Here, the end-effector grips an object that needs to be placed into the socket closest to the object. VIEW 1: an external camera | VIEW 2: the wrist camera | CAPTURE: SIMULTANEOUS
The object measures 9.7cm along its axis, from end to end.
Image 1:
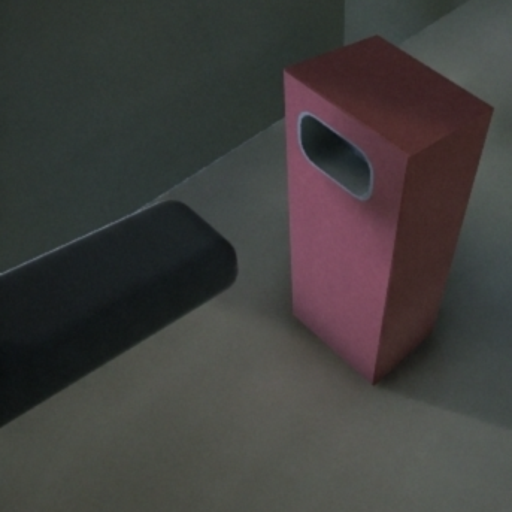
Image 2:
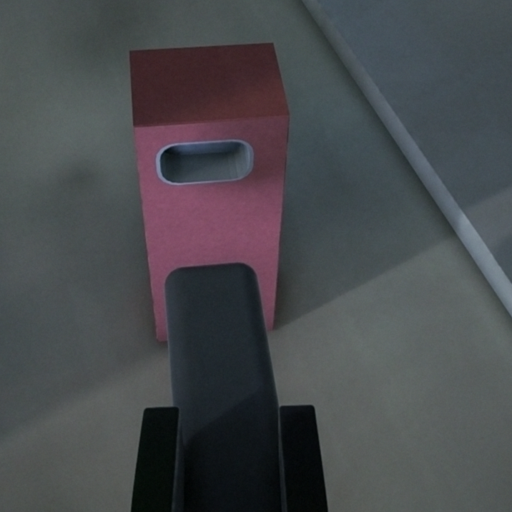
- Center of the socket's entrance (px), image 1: (334,156)
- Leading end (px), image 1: (213,235)
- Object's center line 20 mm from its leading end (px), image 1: (122,283)
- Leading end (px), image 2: (209,273)
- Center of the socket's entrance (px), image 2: (205,162)
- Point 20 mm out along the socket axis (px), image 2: (212,216)
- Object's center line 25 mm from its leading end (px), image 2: (219,355)
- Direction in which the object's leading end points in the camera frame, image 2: [-0.14, -0.75, 0.65]
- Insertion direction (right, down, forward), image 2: [-0.14, -0.76, 0.64]
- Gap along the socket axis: 33 mm
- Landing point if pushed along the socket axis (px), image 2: (198,180)
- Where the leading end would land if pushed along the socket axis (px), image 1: (328,173)
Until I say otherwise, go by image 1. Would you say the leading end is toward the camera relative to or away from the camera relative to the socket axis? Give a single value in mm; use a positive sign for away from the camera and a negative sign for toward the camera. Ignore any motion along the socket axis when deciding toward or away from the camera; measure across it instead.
+7
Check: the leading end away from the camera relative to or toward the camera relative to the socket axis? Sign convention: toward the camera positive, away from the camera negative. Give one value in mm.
-7
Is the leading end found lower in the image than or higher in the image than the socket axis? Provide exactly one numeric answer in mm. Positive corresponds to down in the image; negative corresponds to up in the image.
+3
